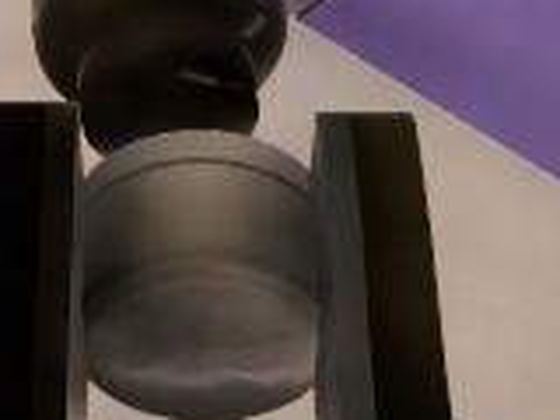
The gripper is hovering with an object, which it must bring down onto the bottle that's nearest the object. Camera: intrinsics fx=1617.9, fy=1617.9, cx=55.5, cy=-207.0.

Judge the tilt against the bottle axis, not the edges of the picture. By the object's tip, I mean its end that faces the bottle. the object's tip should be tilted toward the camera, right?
yes

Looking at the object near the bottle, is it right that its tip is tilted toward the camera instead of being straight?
No

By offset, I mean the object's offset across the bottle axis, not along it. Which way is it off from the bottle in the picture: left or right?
Right

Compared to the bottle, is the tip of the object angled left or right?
Right.

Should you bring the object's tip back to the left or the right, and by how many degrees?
The left, 4°
